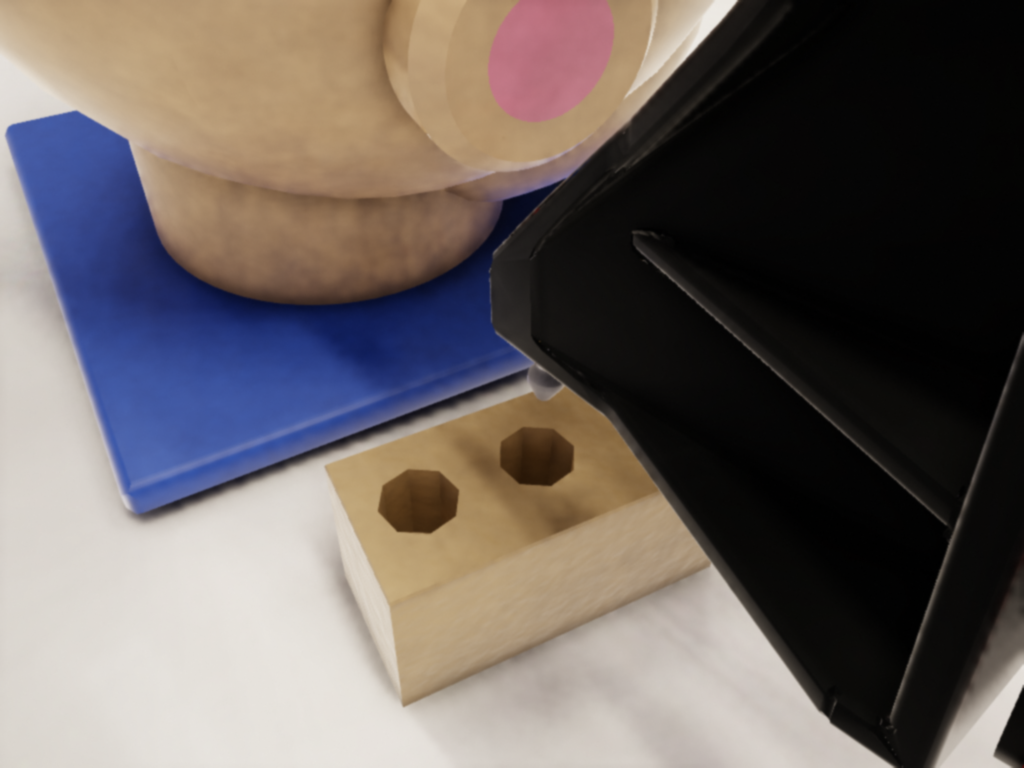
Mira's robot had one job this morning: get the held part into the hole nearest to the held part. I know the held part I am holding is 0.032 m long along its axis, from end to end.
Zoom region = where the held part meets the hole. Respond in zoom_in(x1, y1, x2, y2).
zoom_in(390, 340, 650, 600)
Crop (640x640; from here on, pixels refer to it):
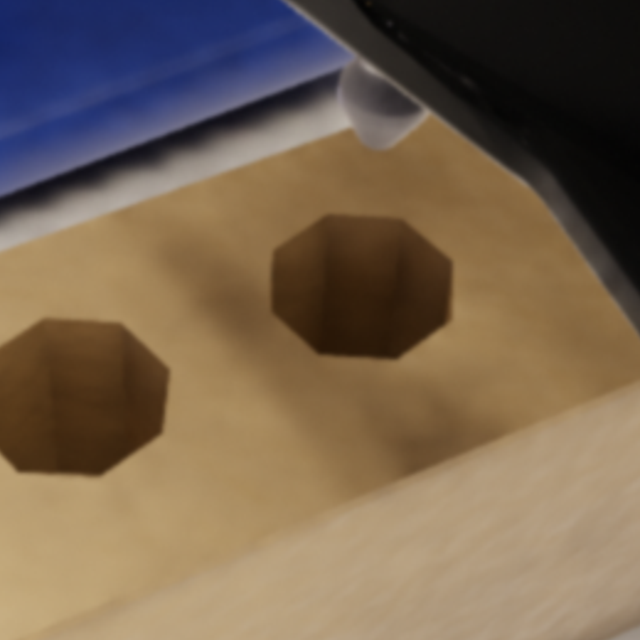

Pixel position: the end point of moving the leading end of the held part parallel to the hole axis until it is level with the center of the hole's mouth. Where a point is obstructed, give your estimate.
(362, 324)

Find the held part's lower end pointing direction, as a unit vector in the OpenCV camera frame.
[-0.11, 0.74, 0.66]

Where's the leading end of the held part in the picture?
(376, 139)

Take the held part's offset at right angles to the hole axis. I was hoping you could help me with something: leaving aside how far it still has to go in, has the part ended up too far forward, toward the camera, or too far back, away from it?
forward

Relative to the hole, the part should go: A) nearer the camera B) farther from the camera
B

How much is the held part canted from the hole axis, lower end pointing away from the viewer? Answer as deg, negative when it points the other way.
-5

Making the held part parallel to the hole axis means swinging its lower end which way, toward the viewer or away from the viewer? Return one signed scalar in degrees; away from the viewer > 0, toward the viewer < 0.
+5

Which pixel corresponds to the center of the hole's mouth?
(361, 284)

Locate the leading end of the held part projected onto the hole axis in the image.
(374, 99)

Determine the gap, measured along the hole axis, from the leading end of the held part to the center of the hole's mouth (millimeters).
19.1 mm

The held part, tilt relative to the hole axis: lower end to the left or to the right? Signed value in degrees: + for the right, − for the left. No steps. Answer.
-5

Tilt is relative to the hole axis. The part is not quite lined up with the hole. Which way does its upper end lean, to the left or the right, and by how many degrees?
To the right, 5°
